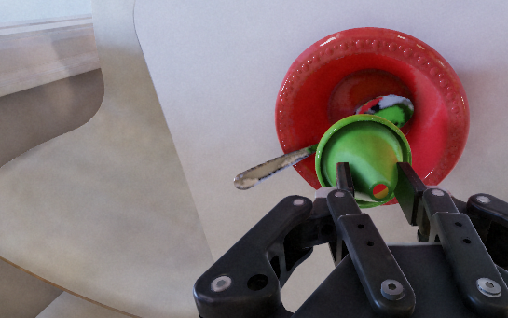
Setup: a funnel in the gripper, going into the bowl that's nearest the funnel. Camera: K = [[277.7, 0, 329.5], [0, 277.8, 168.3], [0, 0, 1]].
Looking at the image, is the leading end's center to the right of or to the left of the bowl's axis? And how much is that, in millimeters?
2.8 mm right
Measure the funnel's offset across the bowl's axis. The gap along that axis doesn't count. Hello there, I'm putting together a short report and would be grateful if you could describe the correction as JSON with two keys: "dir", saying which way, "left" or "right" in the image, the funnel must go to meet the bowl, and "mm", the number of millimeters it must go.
{"dir": "left", "mm": 2.8}
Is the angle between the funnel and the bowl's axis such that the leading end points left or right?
left
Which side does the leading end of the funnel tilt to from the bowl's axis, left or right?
left
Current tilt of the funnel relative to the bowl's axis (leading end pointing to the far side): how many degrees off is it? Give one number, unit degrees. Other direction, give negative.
22
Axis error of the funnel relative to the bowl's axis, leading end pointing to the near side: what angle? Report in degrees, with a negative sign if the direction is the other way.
-22
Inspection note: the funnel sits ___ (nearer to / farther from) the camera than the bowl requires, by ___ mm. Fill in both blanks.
Farther from, 10.4 mm
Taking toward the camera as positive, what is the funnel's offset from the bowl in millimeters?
-10.4 mm
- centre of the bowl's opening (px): (364,137)
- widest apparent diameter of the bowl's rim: 174 px
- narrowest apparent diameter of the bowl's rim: 157 px
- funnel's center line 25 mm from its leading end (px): (367,169)
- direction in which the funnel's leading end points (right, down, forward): [-0.03, -0.26, 0.97]
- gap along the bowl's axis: 17.6 mm
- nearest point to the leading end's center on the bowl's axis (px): (361,148)
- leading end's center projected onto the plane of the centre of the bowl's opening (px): (364,149)
